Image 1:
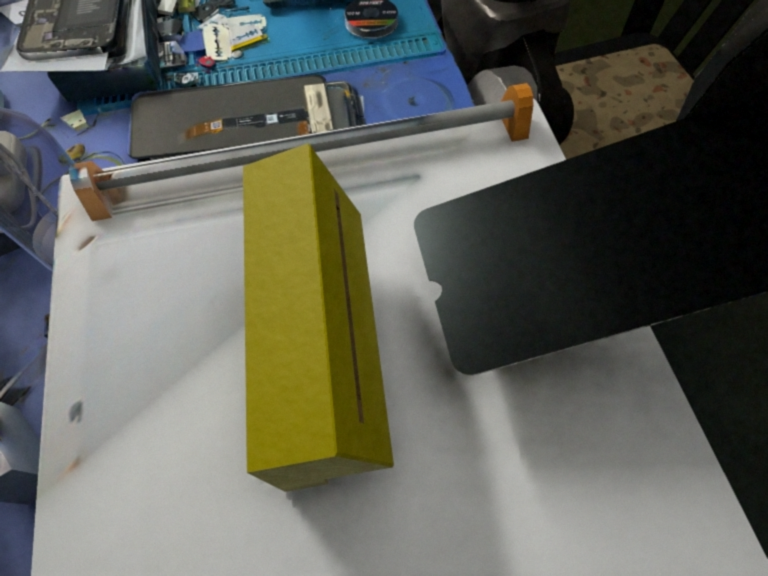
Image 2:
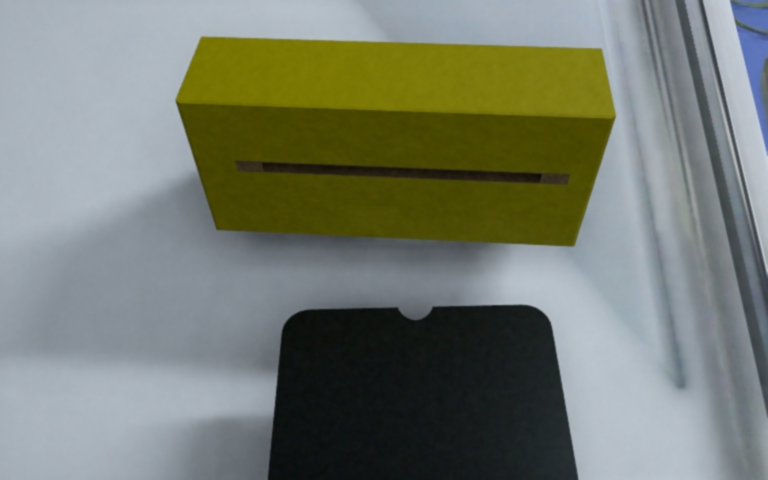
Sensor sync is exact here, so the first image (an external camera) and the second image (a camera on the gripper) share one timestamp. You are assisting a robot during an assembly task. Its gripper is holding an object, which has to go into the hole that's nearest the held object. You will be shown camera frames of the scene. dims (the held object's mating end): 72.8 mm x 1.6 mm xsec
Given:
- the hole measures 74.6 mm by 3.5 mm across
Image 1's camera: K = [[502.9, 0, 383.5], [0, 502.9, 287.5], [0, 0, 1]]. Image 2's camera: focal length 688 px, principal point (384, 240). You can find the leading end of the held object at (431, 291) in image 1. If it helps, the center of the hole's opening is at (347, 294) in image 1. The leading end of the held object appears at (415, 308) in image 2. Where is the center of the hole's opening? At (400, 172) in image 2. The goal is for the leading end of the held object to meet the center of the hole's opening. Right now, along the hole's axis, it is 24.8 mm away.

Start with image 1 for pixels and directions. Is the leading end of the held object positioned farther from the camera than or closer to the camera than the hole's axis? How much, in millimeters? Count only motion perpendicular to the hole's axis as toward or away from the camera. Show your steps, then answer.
Image 1: leading end at (431, 291), hole at (347, 294)
Image 2: leading end at (415, 308), hole at (400, 172)
Let g be the gap along the axis, d the offset away from image 1's camera, and s the offset downward in image 1
s ≈ 6.8 mm
In image 1 it looks 32.1 mm out along the axis: 0.95 g + 0.31 d - 0.01 s = 32.1
In image 2 it looks 7.1 mm across the axis (right is positive): 0.48 d - 0.88 s = 7.1
Solving: g = 25.0 mm, d = 27.3 mm
Answer: Farther, 27.3 mm
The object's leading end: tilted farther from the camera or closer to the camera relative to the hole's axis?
Closer
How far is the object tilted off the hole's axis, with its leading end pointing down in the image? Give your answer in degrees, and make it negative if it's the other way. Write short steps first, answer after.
Leading end at (431, 291)
50 mm back along its center line: (558, 250)
If it were straight, that would be at (562, 257)
The difference has a component of 7.2 px up in the image
At about 2.69 px/mm, that's 7.2 / 2.69 = 2.7 mm
Its back end leans asin(2.7 / 50) = 3° that way, so its leading end points down in the image
Answer: 3
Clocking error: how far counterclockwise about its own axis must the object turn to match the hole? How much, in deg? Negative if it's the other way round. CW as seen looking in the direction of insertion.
-1
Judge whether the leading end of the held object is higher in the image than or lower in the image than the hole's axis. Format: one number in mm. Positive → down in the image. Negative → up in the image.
6.8
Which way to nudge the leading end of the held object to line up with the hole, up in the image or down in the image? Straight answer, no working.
Up
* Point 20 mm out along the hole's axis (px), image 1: (401, 280)
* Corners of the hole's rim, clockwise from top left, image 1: (336, 204), (339, 209), (361, 400), (357, 398)
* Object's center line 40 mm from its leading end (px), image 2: (420, 450)
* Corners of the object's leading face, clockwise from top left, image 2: (294, 309), (537, 303), (536, 306), (295, 312)
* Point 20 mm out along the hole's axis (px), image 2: (395, 229)
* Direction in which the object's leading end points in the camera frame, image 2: [-0.01, -0.80, 0.60]
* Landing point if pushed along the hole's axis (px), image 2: (418, 238)
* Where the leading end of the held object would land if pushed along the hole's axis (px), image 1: (372, 306)
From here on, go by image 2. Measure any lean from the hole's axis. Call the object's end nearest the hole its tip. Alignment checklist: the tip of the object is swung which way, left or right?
left
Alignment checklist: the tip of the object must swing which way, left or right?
right
